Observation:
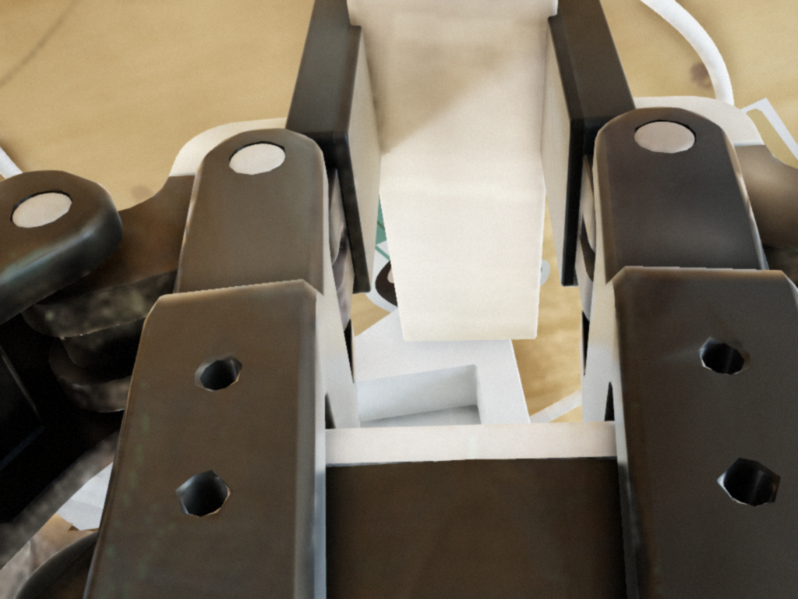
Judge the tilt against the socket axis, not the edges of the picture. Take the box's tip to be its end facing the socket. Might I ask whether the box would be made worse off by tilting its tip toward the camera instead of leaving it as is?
Yes
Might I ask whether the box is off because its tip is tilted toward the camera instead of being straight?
Yes
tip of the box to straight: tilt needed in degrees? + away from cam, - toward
+2°
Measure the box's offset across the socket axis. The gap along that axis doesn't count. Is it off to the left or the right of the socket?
right
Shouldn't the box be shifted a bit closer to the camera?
Yes
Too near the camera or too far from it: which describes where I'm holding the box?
Too far from it.
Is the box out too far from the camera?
Yes
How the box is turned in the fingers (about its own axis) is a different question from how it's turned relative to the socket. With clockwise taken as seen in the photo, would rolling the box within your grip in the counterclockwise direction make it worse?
No
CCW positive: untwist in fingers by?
+2°
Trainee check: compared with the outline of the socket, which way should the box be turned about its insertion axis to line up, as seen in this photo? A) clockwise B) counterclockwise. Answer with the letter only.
B
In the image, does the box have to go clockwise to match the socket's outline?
No.
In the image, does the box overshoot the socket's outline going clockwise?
Yes.
